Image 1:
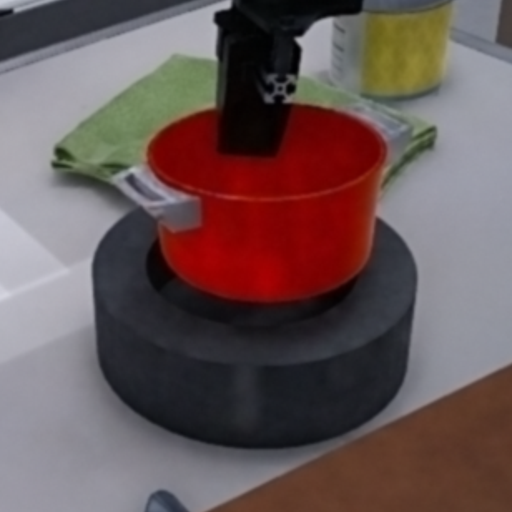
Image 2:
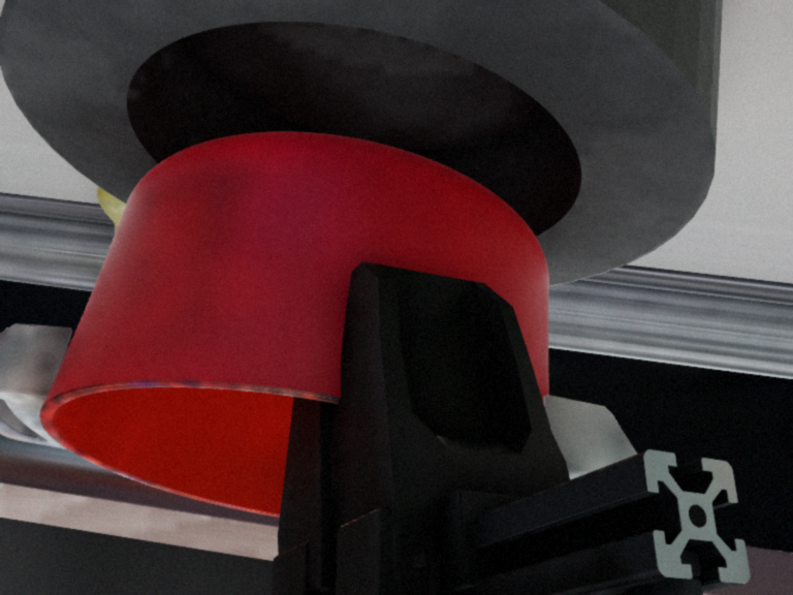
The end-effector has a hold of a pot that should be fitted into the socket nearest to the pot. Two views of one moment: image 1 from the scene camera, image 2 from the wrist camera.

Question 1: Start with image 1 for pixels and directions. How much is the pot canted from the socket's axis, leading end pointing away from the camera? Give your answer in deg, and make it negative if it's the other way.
-4.0

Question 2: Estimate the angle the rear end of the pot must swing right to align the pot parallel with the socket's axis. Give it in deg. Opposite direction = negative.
1.4

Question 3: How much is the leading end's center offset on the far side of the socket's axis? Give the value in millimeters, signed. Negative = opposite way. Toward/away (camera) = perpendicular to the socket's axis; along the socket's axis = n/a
-9.0

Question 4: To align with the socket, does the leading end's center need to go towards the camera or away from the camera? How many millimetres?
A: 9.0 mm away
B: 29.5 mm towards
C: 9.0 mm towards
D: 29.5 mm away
A
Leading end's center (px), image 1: [263, 253]
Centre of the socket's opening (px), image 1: [249, 262]
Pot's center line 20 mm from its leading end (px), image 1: [264, 209]
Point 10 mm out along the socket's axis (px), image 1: [250, 242]
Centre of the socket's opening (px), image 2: [353, 164]
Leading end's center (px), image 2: [341, 238]
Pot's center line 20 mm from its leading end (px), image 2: [324, 331]
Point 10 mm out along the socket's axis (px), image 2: [344, 211]
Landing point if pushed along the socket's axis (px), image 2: [351, 188]
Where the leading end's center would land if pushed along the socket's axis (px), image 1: [263, 275]

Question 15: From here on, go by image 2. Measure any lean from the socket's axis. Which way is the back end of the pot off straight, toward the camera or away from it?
Toward the camera, by 4.2°.

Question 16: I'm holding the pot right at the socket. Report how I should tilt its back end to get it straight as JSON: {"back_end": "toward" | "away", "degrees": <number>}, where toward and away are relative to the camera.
{"back_end": "away", "degrees": 4.2}

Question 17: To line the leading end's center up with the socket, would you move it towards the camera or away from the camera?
Towards
